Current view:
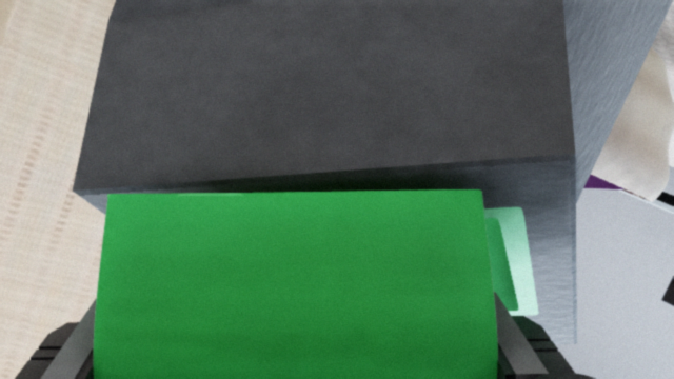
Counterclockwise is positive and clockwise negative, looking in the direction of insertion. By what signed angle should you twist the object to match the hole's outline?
+17°
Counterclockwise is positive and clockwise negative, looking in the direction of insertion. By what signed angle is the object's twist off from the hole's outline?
-17°
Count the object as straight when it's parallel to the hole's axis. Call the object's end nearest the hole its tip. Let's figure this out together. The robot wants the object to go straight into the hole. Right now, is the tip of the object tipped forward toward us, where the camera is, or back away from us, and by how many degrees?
Back away from us, 3 degrees.
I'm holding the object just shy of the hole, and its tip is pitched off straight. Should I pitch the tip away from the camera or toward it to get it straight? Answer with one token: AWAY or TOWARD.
TOWARD
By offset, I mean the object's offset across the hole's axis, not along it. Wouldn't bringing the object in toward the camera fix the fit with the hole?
No
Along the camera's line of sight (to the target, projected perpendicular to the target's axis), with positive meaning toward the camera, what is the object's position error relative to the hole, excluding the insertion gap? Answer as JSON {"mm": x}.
{"mm": 28.4}
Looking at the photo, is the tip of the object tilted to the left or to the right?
To the left.
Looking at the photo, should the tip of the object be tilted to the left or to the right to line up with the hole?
To the right.
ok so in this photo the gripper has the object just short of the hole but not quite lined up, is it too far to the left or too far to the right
too far to the left
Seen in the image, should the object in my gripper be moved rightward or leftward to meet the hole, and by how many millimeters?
Rightward, 16.5 mm
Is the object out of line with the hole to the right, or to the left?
left
